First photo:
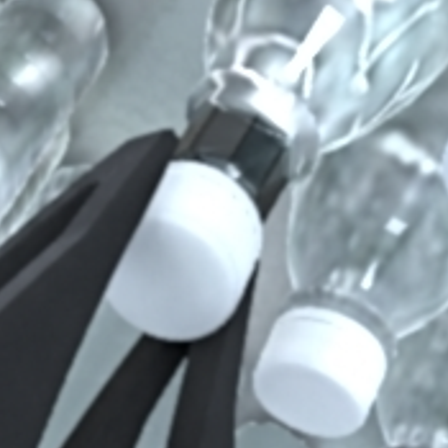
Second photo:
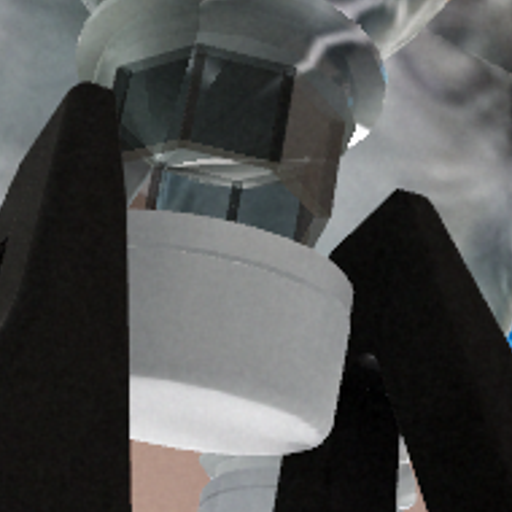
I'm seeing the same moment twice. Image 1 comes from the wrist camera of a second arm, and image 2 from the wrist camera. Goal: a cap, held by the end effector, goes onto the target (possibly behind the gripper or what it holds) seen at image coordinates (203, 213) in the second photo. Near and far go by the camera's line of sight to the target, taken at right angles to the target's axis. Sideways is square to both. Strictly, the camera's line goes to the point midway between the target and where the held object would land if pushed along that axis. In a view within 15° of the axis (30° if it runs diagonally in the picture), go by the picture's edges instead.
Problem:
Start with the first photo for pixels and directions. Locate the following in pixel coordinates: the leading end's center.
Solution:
(192, 225)
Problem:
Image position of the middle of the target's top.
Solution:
(213, 193)
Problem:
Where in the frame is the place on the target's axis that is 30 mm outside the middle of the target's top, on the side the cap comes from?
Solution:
(137, 332)
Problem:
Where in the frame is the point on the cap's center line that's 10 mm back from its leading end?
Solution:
(173, 264)
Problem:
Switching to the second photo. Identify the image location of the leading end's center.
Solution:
(194, 265)
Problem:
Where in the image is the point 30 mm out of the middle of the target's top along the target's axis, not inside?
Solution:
(148, 509)
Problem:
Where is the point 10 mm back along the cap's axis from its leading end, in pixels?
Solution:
(175, 370)
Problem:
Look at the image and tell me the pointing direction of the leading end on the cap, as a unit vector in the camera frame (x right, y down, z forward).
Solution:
[0.20, -0.94, 0.26]
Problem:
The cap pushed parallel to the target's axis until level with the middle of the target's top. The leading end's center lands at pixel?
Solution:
(206, 204)
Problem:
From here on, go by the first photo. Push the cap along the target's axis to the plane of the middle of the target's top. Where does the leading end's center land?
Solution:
(209, 197)
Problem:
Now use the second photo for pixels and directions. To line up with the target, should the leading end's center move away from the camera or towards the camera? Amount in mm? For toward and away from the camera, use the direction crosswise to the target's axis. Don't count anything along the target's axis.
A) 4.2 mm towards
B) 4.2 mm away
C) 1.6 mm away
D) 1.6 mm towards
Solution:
C
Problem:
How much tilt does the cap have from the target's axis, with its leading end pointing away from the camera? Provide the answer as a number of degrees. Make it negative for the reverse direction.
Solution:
-12
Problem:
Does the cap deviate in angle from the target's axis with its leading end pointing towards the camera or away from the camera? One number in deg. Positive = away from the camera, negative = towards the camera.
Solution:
-12
